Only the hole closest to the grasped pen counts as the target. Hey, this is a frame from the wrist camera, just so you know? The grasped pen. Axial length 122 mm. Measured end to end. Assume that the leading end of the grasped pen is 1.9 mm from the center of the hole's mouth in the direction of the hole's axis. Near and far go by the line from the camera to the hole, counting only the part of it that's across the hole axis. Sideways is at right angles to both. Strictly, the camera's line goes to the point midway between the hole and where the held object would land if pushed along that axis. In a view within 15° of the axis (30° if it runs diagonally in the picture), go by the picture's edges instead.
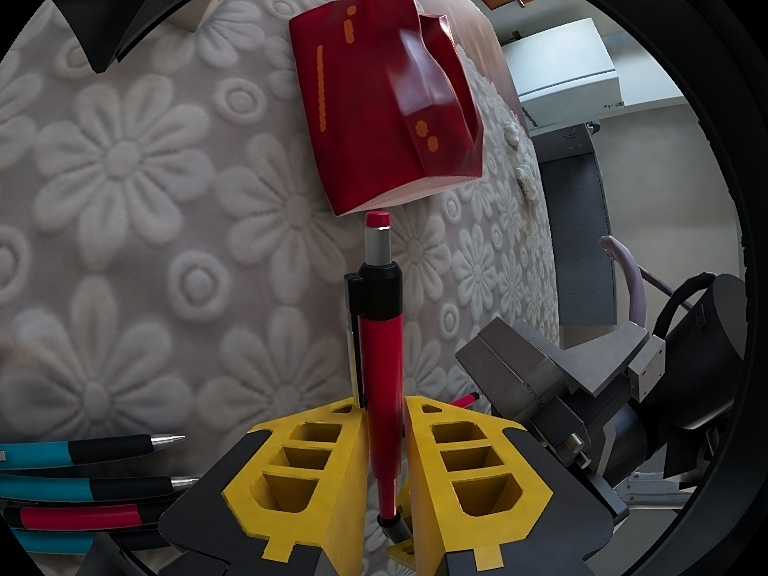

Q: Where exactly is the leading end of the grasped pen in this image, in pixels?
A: x=387, y=512
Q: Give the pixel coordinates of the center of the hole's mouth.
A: x=388, y=517
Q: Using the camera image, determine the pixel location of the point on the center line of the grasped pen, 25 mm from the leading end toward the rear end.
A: x=386, y=484
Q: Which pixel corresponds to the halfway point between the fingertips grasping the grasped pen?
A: x=385, y=408
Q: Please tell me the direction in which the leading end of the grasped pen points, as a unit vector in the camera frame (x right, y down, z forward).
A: [0.03, 0.93, 0.36]
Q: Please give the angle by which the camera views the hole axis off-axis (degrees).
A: 29
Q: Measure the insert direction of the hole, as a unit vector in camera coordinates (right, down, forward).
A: [0.25, 0.90, 0.36]
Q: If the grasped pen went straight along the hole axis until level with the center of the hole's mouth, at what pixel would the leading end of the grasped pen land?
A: x=388, y=513
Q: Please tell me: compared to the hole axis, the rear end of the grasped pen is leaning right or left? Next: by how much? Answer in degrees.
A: 12° right
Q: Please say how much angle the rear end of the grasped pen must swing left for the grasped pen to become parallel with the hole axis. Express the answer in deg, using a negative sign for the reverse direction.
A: 12
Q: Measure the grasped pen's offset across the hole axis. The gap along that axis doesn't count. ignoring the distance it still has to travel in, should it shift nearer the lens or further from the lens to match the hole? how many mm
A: nearer the lens, 2 mm
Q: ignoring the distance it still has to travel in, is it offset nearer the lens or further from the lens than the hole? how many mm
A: further from the lens, 2 mm
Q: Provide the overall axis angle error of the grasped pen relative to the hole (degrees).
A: 13
